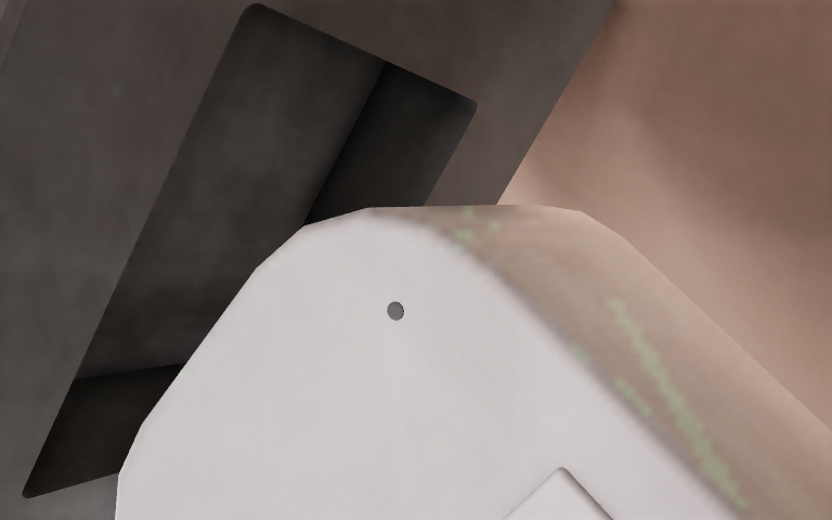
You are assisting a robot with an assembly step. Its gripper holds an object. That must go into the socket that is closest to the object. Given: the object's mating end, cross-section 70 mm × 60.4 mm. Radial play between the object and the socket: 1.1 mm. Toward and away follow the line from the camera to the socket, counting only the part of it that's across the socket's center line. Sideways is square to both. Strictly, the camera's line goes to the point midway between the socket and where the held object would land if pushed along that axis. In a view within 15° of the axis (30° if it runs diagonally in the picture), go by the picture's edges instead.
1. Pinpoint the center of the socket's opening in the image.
[284, 272]
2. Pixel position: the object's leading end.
[327, 317]
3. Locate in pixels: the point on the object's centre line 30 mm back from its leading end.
[458, 466]
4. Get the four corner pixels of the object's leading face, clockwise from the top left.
[284, 219], [487, 211], [350, 371], [107, 462]
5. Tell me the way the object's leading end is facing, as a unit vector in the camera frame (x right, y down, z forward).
[-0.66, -0.69, 0.28]
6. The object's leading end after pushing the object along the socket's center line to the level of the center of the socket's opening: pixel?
[286, 283]
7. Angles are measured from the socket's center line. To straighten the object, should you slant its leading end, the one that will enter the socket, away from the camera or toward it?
away
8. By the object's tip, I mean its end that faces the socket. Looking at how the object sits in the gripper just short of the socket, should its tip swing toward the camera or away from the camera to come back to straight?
Its tip should swing 8.4° away from the camera.
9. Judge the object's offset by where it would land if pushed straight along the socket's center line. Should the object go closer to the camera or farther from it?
Closer
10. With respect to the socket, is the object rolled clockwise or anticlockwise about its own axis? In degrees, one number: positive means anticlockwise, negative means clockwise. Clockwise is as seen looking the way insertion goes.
2.5
